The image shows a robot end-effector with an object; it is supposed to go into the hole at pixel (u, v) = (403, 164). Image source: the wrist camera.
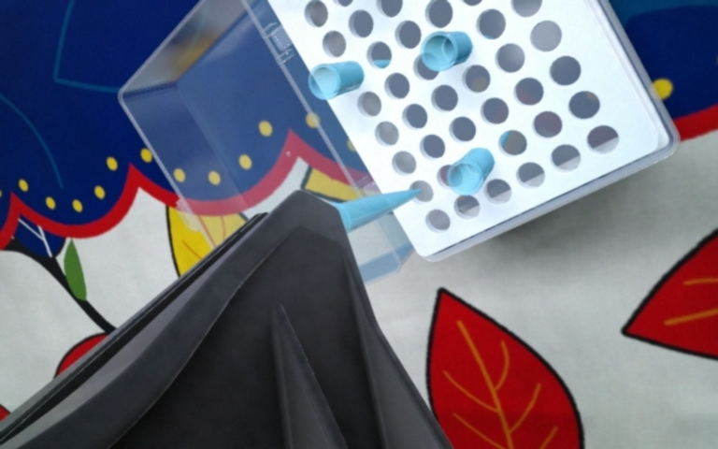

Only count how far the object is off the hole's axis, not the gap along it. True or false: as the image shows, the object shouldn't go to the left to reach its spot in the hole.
False
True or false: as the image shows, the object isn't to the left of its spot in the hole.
True
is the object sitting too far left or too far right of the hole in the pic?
too far right
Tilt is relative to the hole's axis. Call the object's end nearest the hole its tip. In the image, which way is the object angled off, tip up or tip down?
Tip down
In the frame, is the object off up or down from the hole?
down
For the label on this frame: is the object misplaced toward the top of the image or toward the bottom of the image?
Bottom
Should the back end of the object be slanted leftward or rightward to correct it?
It should be slanted rightward.
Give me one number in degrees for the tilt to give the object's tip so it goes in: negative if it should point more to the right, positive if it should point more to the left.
+4.2°
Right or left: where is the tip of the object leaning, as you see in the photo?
right
